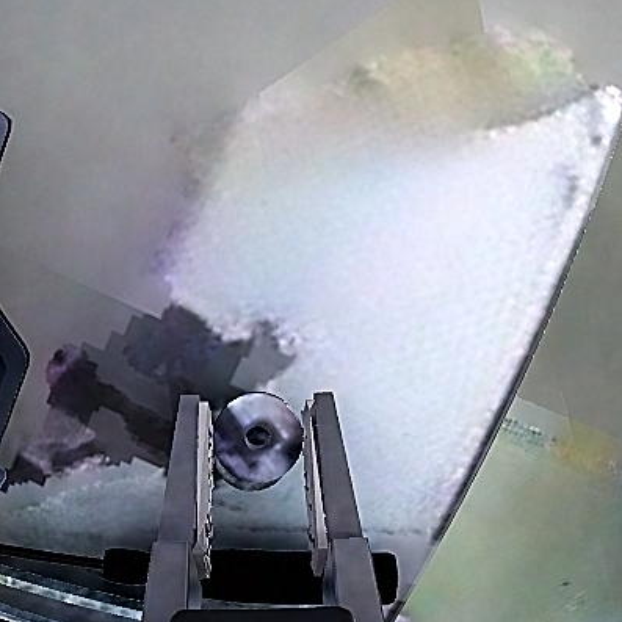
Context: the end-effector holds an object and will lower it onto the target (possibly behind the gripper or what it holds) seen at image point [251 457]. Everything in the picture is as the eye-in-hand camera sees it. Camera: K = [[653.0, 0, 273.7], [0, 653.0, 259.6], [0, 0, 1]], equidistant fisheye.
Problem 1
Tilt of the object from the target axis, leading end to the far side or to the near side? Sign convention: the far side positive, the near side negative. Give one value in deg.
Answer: 9
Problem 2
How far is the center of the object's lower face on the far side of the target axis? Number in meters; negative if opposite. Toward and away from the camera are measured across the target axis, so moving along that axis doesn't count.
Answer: -0.0140
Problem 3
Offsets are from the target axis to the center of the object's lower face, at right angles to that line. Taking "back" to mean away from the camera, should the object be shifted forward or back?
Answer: back
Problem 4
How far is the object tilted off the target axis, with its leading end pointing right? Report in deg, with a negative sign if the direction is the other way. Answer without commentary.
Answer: 0
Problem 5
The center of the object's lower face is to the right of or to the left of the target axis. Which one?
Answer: right
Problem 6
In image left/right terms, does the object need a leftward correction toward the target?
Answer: Yes
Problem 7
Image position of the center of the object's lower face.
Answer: [257, 434]
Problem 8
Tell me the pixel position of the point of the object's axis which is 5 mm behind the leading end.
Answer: [257, 436]
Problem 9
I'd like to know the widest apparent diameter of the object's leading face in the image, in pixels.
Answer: 86
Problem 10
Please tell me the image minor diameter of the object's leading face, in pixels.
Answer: 84
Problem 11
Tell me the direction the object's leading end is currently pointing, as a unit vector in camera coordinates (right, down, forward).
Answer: [-0.03, 0.14, 0.99]
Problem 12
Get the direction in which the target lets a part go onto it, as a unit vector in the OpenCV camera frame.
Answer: [-0.03, -0.02, 1.00]
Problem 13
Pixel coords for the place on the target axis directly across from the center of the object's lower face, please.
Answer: [251, 485]
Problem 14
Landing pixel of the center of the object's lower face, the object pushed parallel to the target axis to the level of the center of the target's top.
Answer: [257, 411]
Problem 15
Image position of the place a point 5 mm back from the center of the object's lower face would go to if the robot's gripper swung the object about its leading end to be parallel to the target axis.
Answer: [257, 439]
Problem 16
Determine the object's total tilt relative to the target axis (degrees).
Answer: 9
